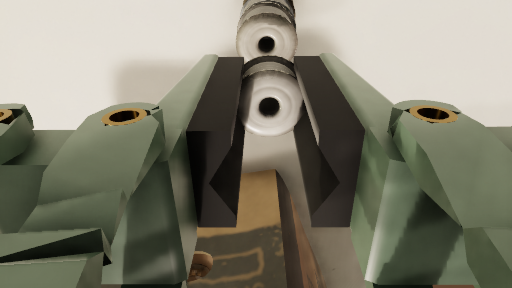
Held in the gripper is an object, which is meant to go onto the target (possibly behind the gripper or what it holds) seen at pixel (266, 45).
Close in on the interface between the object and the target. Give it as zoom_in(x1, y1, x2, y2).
zoom_in(180, 10, 330, 160)
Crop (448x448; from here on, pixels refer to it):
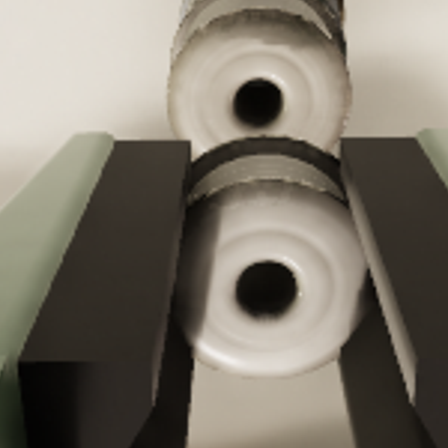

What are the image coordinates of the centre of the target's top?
(258, 104)

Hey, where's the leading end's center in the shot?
(264, 232)

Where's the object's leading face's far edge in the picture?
(268, 321)

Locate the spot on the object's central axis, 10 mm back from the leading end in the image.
(266, 280)

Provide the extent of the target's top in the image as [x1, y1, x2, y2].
[165, 9, 351, 188]

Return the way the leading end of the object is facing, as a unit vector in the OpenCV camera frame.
[0.01, -0.60, 0.80]

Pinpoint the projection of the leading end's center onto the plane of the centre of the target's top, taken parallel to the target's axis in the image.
(260, 137)

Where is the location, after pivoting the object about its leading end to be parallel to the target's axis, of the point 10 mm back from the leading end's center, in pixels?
(267, 287)

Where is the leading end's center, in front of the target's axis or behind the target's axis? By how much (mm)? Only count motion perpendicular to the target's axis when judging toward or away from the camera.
behind, 4.2 mm

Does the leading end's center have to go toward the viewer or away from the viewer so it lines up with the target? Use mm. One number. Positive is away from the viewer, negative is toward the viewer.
-4.2

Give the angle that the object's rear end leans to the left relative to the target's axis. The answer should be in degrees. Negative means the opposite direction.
0

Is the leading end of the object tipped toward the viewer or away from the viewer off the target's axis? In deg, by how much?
away, 4 degrees

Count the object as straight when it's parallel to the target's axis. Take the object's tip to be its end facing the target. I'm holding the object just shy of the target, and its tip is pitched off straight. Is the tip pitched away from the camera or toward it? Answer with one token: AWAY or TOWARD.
AWAY
